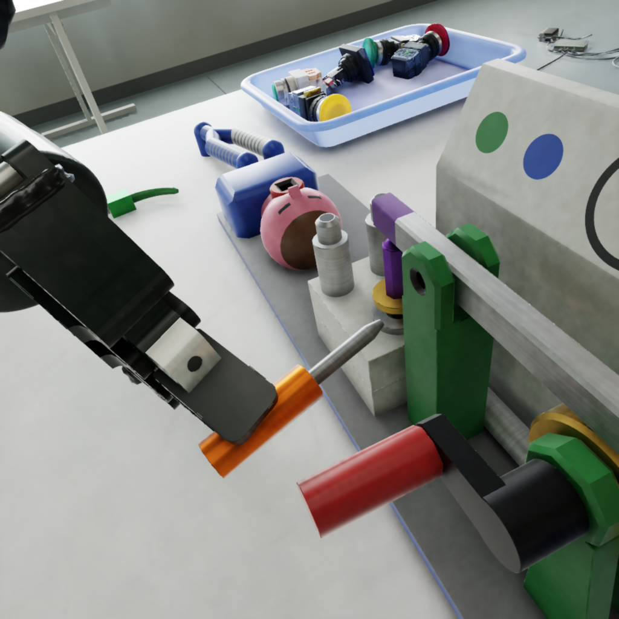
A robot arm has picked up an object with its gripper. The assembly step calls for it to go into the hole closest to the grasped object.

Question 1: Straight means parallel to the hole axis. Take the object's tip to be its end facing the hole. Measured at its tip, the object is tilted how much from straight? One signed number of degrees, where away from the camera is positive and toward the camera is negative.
+3°

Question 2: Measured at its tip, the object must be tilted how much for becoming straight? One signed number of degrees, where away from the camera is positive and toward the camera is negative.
-3°

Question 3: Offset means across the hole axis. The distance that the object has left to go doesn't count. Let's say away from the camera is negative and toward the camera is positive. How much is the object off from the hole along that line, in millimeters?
-5.7 mm

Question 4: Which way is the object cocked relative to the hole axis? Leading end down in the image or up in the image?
Up

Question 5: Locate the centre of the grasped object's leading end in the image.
(381, 322)

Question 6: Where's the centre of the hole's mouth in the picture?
(417, 281)

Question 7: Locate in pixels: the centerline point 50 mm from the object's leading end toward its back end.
(272, 411)

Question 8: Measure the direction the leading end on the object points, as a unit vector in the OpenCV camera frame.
[0.77, -0.59, 0.25]

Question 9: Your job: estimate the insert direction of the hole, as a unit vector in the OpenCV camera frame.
[0.91, -0.37, 0.20]

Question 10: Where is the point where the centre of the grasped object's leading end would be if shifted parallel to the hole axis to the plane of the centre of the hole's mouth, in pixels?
(421, 305)

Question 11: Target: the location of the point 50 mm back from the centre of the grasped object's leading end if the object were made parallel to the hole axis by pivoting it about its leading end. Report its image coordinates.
(251, 377)

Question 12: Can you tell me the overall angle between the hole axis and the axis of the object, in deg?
15°
